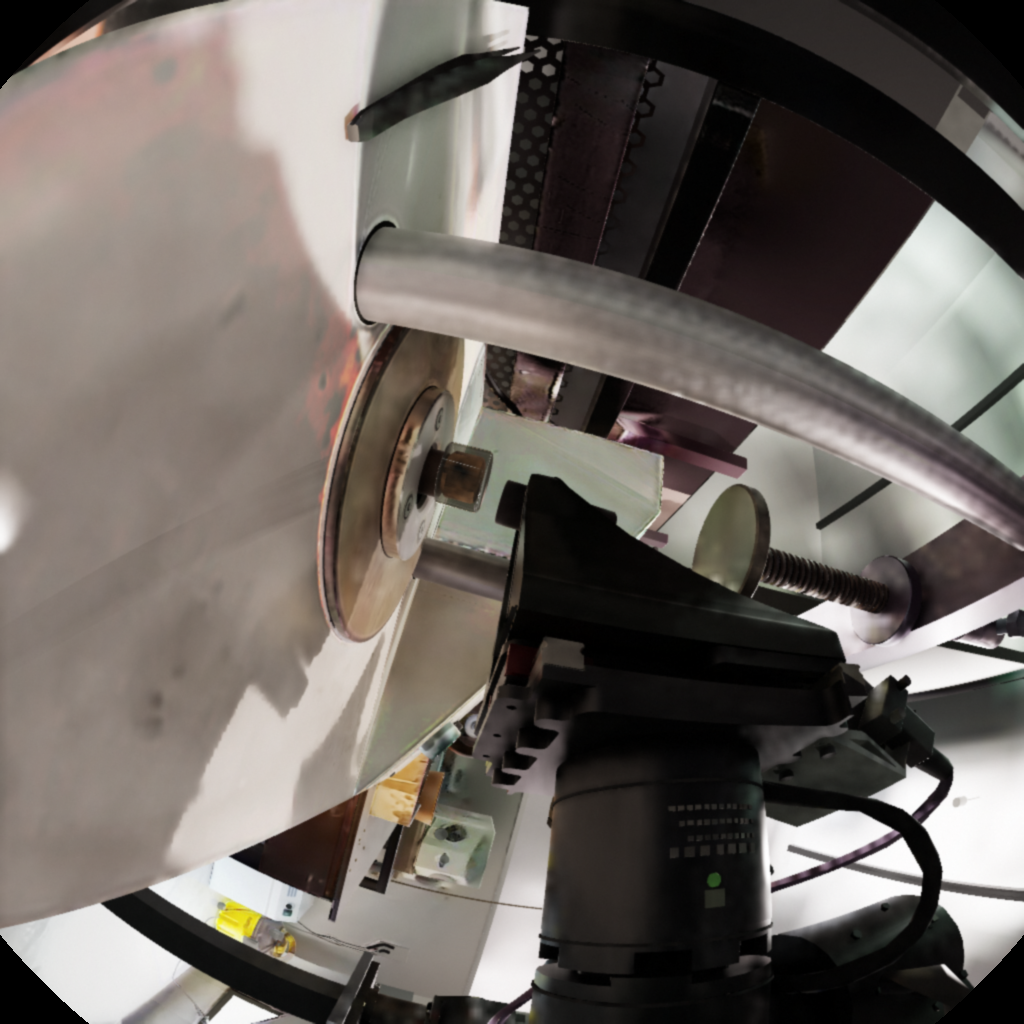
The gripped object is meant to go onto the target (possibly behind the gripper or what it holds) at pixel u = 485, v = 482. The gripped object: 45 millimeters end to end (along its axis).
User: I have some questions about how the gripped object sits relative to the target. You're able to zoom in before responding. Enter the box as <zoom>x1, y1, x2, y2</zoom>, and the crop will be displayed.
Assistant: <zoom>420, 410, 560, 550</zoom>
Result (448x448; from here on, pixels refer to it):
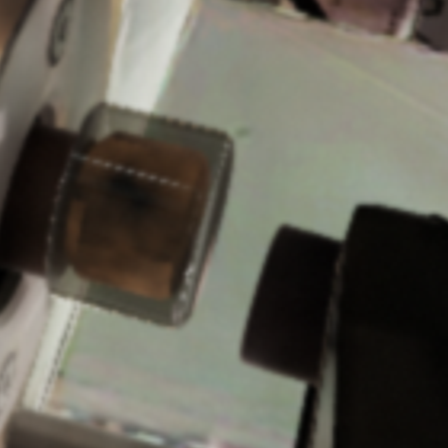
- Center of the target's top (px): (210, 233)
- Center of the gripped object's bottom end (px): (259, 292)
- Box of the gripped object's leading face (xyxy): [237, 223, 280, 362]
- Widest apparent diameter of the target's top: 200 px
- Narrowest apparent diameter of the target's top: 17 px
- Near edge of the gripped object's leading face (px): (253, 292)
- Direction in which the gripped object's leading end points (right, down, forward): [-0.96, -0.29, 0.04]
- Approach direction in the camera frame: [-0.97, -0.26, 0.01]
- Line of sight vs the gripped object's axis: 86 deg

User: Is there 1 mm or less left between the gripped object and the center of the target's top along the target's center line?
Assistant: No
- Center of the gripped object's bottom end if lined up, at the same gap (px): (269, 248)
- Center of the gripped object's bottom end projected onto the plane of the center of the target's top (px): (201, 277)
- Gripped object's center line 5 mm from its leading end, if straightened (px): (298, 303)

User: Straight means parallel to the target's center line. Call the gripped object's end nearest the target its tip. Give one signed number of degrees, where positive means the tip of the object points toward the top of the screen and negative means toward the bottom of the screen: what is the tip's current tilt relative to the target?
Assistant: 2

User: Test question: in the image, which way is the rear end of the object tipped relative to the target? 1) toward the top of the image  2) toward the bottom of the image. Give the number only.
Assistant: 2

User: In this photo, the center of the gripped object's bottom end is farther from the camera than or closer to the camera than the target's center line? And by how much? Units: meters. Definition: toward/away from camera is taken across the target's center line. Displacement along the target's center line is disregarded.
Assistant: Can't tell exactly from this view: probably between 0.0070 m closer and 0.0120 m farther. I'd look again from closer, or from another side.

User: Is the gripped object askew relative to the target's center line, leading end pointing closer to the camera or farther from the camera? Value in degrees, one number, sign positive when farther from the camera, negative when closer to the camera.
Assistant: 1
